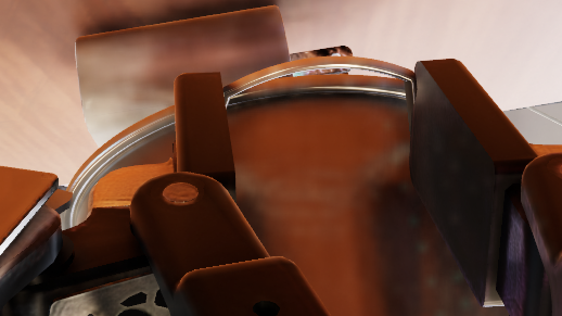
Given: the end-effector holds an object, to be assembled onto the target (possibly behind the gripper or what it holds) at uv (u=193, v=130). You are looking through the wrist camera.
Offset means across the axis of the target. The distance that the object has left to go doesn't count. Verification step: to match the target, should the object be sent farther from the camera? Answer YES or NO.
YES
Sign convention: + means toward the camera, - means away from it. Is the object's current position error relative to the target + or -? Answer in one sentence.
The error is +.
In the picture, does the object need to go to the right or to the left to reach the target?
It needs to go to the left.
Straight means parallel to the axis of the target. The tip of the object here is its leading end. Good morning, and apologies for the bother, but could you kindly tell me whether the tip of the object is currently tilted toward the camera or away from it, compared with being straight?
Away
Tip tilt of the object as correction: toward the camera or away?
As correction, the tip should be tilted 19° toward the camera.
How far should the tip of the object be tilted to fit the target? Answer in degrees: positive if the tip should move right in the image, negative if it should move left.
-2°
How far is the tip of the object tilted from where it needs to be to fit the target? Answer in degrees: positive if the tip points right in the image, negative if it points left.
+2°
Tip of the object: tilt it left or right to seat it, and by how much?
Left by 2°
